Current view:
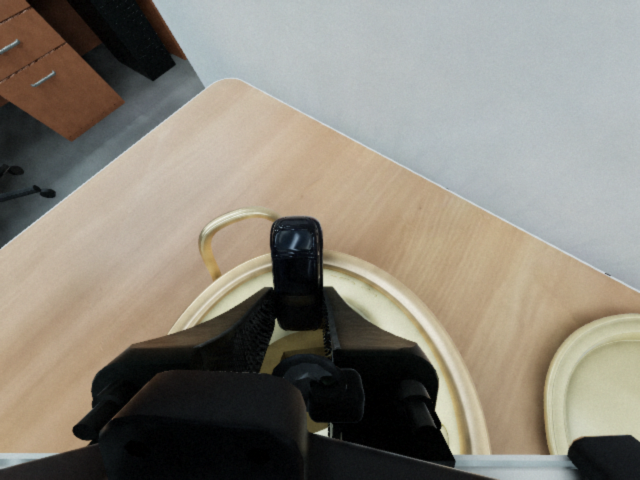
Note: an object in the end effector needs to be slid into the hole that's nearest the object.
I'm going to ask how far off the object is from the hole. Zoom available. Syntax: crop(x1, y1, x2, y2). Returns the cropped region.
crop(200, 180, 440, 420)
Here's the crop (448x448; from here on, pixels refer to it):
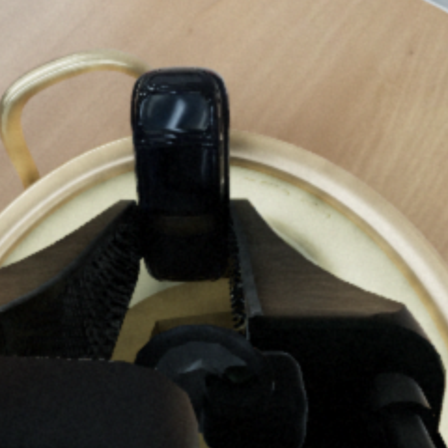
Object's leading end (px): (188, 277)
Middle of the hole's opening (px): (194, 329)
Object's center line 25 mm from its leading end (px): (185, 207)
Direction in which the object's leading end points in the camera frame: [0.01, 0.97, 0.25]
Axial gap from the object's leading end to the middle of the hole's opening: 17.8 mm
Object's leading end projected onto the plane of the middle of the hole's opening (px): (196, 329)
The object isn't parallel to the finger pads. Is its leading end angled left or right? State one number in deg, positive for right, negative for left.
1
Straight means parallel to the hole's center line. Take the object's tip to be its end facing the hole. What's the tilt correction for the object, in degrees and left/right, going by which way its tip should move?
6° right
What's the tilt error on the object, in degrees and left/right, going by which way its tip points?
6° left
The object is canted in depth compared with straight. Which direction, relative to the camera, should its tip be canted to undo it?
Toward the camera
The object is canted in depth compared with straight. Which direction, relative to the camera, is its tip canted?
Away from the camera
